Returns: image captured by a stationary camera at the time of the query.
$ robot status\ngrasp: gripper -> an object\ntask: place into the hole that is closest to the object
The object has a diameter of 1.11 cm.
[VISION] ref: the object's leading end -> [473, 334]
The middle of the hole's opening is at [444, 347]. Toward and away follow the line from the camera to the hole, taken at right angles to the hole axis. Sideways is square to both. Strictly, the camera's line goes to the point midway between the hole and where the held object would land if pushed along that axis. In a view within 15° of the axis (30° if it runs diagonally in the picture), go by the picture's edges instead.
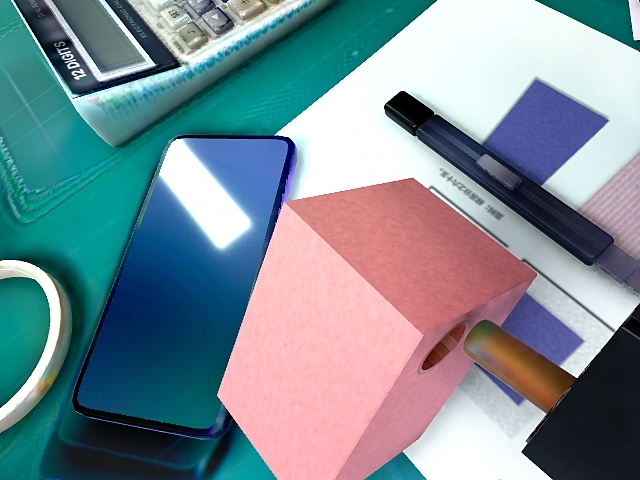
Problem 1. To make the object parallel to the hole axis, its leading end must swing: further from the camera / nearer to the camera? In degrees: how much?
nearer, 5°
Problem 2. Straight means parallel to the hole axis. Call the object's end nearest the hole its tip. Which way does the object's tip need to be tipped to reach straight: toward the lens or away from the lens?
Toward the lens, by 5°.
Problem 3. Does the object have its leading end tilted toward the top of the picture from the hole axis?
no
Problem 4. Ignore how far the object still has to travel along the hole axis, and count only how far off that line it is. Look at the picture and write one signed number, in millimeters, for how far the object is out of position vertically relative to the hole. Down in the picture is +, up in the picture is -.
-8 mm
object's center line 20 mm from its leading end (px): [541, 381]
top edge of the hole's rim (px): [465, 324]
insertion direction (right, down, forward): [-0.63, -0.60, 0.49]
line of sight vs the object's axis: 74°
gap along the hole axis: 3 mm
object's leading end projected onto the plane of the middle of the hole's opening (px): [464, 326]
